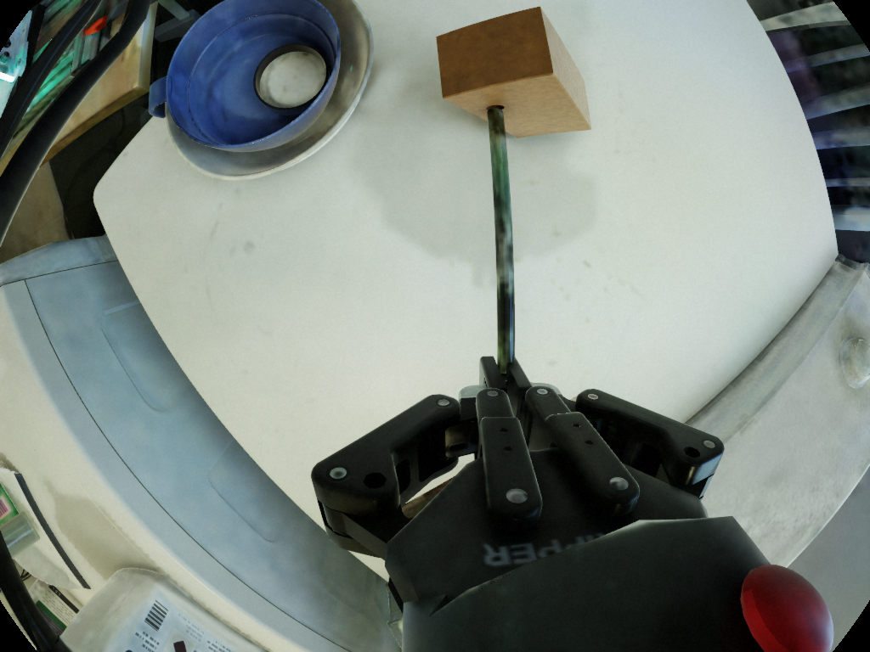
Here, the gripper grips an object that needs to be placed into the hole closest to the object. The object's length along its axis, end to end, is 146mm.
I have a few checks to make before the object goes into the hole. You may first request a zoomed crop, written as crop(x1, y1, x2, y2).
crop(440, 80, 540, 180)
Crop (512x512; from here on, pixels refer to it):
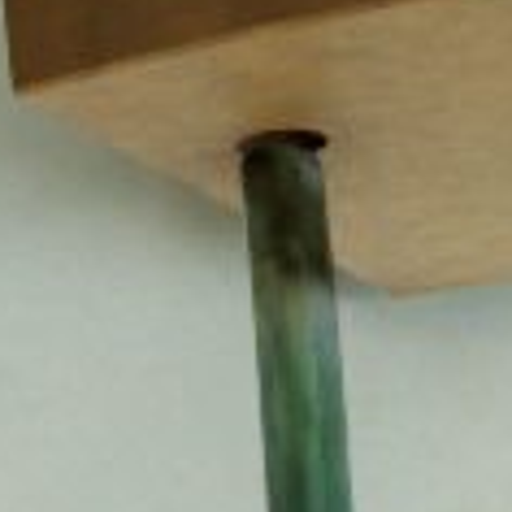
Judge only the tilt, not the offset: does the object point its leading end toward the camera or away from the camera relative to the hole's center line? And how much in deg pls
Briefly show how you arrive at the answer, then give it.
If it were straight, the object would be seen about 71° from end-on
It's seen about 59° from end-on
Its tail end leans 71 - 59 = 12° toward the camera, so its leading end points away from the camera
=> away, 12°
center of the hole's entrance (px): (282, 144)
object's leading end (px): (280, 157)
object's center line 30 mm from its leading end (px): (301, 419)
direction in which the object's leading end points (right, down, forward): [-0.02, -1.00, -0.06]
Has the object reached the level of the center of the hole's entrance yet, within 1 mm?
yes
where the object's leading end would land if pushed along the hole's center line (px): (279, 150)
